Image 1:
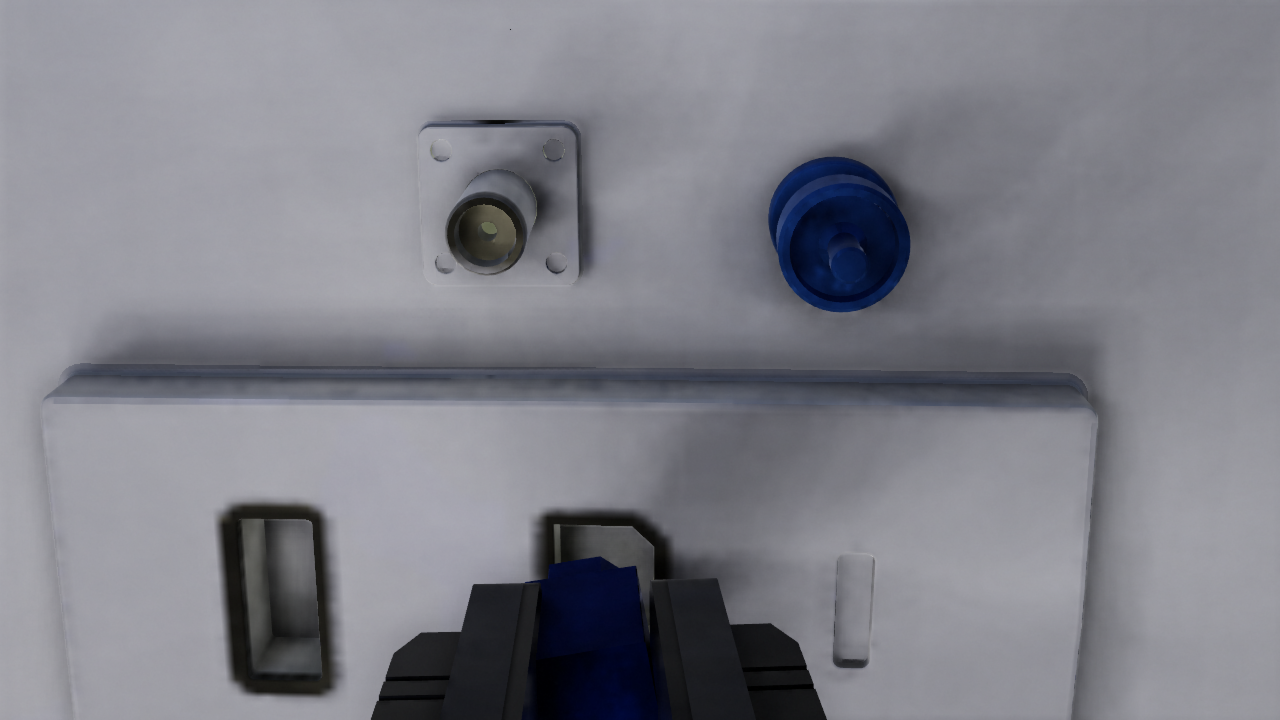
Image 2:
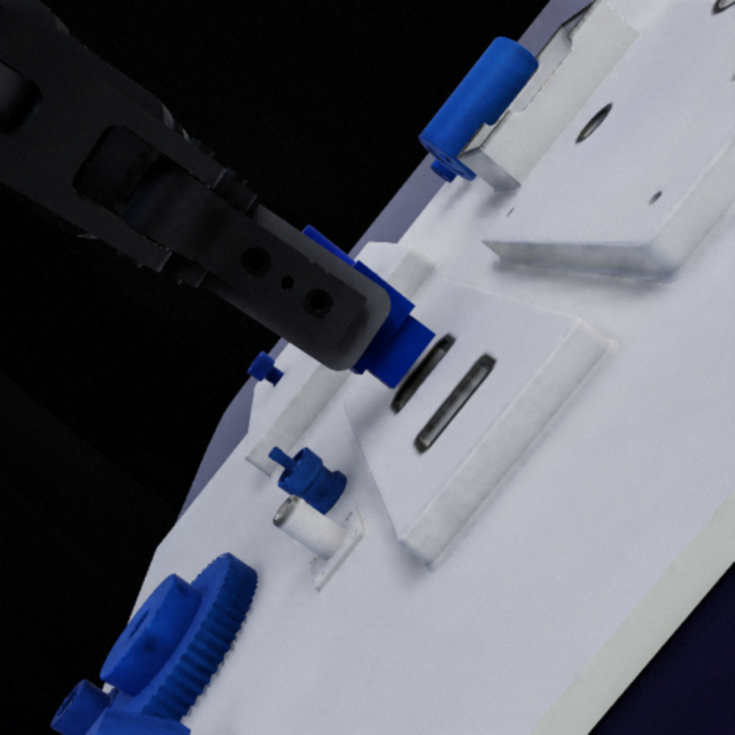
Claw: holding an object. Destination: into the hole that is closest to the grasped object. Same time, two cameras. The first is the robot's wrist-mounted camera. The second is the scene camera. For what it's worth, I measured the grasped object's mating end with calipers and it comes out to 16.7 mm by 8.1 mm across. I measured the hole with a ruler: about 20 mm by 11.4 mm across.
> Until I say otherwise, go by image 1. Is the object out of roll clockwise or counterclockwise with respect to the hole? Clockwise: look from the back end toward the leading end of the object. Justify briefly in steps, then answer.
Across its leading end, its midline runs from (561, 631) to (631, 619)
Matched to the hole, that would run from (560, 626) to (631, 624)
So it's rolled about 9° counterclockwise
So: counterclockwise

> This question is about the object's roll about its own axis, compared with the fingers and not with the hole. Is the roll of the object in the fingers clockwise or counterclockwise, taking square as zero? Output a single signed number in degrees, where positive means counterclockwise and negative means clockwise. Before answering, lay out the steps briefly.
Across its leading end, its midline runs from (561, 631) to (631, 619)
Square in the fingers, that would run from (560, 626) to (631, 624)
So it's rolled about 9° counterclockwise
So: 9

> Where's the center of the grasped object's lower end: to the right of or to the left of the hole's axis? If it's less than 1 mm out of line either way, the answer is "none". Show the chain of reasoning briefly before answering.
Leading end at (596, 625), hole at (604, 606)
Gap along the axis ≈ 3.7 mm
Pushed straight in, it lands at (597, 610)
Its miss has a component of 6.0 px left
Scale that way ≈ 8.79 px/mm
Offset = 6.0 / 8.79 = 0.7 mm
So: none

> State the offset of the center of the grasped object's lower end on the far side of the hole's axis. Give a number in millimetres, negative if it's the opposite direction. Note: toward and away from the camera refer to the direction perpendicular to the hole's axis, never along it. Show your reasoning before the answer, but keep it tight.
Image 1: leading end at (596, 625), hole at (604, 606)
Image 2: leading end at (411, 362), hole at (421, 372)
Let g be the gap along the axis, d the offset away from image 1's camera, and s the offset to the right in image 1
s ≈ -0.7 mm
In image 1 it looks 2.1 mm out along the axis: 0.44 g + 0.9 d = 2.1
In image 2 it looks 3.4 mm out along the axis: 0.97 g - 0.03 d + 0.24 s = 3.4
Solving: g = 3.7 mm, d = 0.5 mm
So: 0.5

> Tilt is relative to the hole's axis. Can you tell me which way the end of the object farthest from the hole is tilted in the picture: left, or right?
Right

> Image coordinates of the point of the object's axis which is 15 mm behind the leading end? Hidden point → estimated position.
(599, 693)

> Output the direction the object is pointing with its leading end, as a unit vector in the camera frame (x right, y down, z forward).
[-0.05, -0.29, 0.95]

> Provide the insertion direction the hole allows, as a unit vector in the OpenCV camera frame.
[0.02, -0.29, 0.96]

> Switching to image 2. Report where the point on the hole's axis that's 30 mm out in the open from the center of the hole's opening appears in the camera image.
(325, 296)

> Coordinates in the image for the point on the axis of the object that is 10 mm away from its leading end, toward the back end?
(380, 336)

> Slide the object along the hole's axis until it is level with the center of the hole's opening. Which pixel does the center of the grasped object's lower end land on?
(423, 371)
